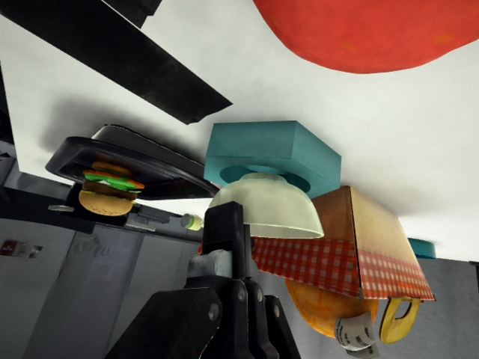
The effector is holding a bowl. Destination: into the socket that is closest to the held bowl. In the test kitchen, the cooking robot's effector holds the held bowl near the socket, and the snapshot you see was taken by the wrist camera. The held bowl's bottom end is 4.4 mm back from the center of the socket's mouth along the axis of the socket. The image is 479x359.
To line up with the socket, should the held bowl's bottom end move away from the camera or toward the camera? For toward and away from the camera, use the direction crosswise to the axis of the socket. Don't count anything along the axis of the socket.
Away

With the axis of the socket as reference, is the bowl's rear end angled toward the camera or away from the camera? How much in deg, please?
Toward, 0.5 deg

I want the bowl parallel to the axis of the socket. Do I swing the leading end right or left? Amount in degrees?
Right, 5.6 deg

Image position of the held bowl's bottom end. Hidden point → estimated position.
(263, 180)

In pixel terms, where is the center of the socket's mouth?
(263, 183)

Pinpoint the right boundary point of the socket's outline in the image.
(309, 190)

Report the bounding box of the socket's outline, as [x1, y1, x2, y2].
[219, 165, 311, 196]

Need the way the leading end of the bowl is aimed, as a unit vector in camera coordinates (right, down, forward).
[0.09, -0.95, 0.31]

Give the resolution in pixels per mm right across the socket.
1.2

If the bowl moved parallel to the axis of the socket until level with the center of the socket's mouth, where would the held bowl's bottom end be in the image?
(264, 174)

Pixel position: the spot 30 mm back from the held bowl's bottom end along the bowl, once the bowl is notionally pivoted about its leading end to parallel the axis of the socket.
(256, 220)
